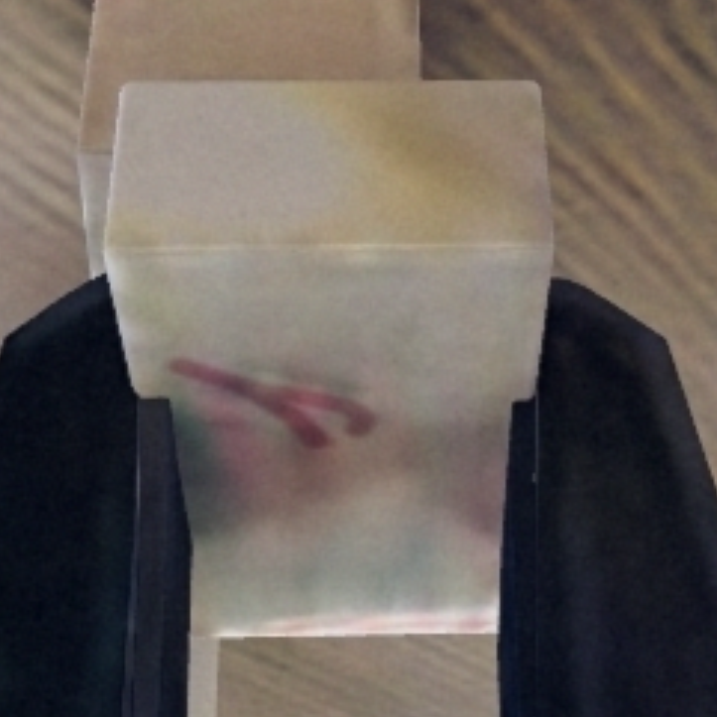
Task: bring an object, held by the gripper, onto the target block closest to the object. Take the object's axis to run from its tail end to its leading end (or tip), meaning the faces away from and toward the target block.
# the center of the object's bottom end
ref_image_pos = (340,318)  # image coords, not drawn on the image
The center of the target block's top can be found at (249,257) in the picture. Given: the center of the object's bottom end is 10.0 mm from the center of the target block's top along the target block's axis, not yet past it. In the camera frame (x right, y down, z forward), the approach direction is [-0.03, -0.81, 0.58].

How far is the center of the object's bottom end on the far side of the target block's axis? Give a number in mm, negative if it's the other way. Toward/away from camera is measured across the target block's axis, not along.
-6

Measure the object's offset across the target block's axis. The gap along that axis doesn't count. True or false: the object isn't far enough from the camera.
True

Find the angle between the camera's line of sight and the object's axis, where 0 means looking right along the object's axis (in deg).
56.0

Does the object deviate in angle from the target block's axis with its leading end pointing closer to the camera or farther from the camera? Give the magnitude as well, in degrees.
1.1 degrees farther

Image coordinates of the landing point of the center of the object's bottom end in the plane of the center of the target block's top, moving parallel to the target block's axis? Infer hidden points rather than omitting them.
(341,220)

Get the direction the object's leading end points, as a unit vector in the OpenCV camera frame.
[-0.04, -0.80, 0.60]

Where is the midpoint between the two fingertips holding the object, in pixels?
(338,375)

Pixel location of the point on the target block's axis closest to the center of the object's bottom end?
(244,353)

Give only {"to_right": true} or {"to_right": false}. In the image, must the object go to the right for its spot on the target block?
{"to_right": false}

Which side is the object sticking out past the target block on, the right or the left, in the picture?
right

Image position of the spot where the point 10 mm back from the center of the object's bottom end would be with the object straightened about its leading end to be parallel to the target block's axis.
(339,424)

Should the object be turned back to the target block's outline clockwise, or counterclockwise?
clockwise

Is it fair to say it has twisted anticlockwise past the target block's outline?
Yes
